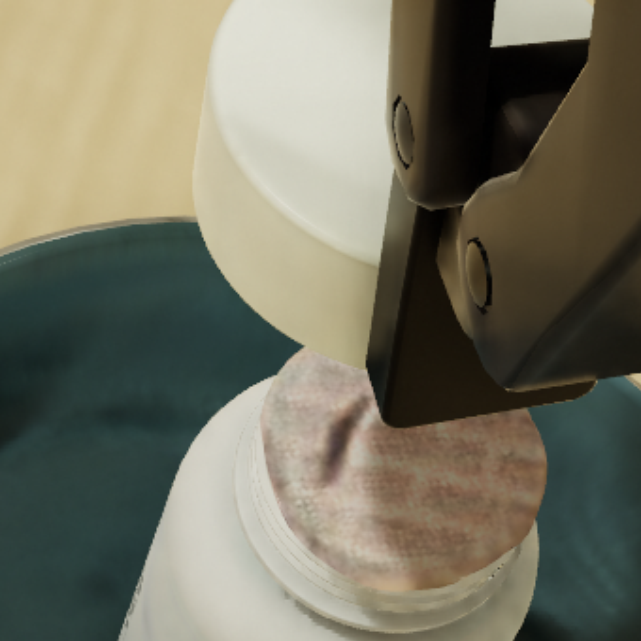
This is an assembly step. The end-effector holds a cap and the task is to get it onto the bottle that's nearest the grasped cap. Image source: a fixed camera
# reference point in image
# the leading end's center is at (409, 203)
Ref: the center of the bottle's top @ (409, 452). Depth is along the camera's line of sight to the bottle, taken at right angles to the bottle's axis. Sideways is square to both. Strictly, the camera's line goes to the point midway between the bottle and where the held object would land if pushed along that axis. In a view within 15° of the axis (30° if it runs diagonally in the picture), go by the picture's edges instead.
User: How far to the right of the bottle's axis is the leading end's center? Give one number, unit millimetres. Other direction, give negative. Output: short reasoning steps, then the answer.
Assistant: Leading end at (409, 203), bottle at (409, 452)
Gap along the axis ≈ 49.6 mm
Pushed straight on, it lands at (310, 419)
Its miss has a component of 103.0 px to the left
Scale that way ≈ 8.15 px/mm
Offset = 103.0 / 8.15 = 12.6 mm
So: -12.6
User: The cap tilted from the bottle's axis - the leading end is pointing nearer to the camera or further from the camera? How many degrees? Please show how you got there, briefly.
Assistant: If it were straight, the cap would be seen about 36° from end-on
It's seen about 40° from end-on
Its back end leans 40 - 36 = 4° further from the camera, so its leading end points nearer to the camera
So: Nearer, 4°
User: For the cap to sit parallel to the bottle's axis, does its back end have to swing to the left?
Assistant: No
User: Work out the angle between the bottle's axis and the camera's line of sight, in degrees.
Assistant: 30°
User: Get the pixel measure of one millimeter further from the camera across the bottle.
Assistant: 7.0
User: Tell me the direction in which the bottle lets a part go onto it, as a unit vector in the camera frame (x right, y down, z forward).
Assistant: [-0.31, 0.40, 0.86]
